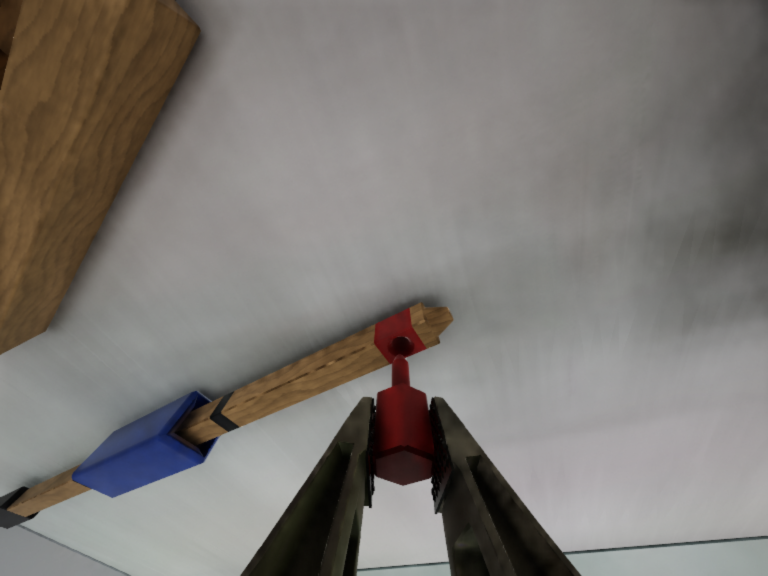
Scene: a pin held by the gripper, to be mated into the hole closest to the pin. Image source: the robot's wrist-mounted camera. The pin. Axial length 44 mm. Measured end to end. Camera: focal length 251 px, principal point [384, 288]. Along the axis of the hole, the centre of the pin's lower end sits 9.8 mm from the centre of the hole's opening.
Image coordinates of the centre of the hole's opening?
[400, 346]
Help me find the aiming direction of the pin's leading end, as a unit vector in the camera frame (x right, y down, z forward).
[0.03, -0.46, 0.89]
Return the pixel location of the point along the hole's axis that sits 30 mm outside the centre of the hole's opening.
[403, 402]
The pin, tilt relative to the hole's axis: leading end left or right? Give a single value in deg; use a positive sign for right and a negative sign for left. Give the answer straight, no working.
+1
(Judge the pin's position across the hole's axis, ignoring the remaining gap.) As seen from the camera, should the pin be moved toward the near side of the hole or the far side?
far
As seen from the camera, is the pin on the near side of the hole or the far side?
near
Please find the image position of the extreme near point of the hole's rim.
[400, 337]
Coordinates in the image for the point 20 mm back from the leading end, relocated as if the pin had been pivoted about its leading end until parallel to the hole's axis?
[401, 396]
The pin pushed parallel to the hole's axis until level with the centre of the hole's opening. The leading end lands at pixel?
[399, 341]
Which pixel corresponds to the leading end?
[399, 356]
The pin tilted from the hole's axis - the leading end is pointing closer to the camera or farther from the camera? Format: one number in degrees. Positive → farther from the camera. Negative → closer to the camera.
+1
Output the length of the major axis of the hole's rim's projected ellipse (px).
24
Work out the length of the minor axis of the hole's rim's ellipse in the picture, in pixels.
19
